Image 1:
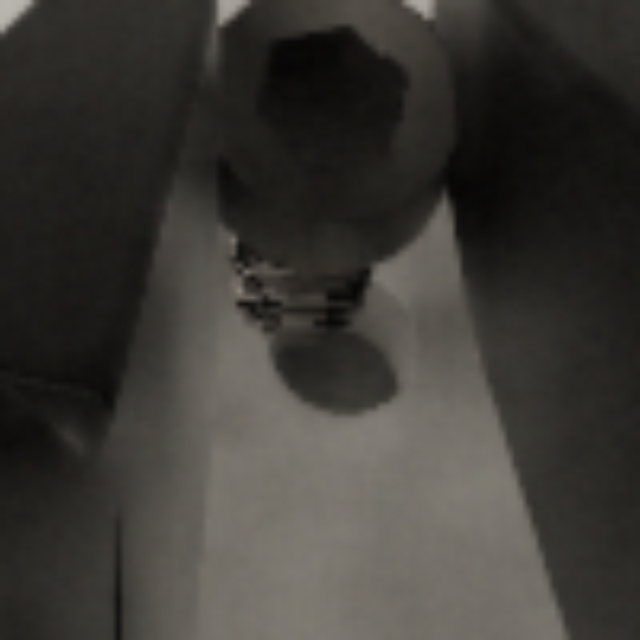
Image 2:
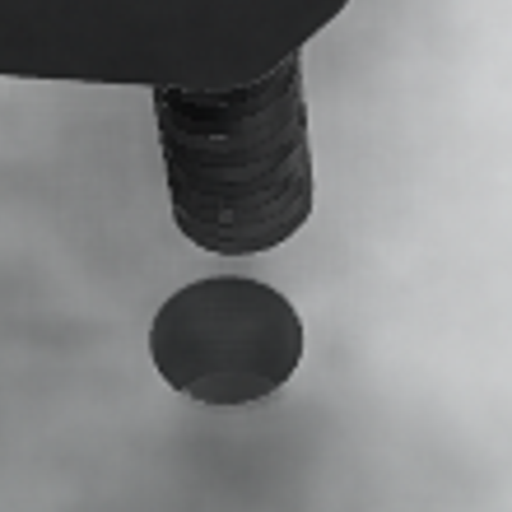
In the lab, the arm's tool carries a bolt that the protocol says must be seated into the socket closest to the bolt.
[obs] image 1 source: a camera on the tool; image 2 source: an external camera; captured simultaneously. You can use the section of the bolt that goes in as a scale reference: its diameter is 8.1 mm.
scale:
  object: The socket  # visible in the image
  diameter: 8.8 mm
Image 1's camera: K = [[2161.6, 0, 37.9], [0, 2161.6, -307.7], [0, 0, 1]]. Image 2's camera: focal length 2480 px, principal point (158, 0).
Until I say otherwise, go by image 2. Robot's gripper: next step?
Tilt the bolt's top 3 deg to the right, pivoting on its lower end. Move the bolt 1 mm to the left and 3 mm nearer to the camera. Then guide it straight in.
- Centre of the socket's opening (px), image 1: (343, 340)
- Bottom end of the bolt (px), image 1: (296, 278)
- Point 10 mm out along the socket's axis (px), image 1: (355, 281)
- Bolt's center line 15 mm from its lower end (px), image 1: (313, 190)
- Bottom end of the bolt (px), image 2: (243, 201)
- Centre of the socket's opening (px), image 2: (226, 338)
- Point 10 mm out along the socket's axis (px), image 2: (220, 236)
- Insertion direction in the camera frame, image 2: [0.05, 0.67, 0.74]
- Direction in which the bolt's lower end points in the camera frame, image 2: [0.11, 0.68, 0.73]
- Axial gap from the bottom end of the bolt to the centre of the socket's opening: 9 mm
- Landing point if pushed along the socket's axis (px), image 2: (247, 294)
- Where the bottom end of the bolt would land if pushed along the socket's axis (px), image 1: (288, 331)
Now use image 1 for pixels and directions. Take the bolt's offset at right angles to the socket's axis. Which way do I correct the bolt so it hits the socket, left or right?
right
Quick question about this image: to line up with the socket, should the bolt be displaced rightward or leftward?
It should be displaced rightward.
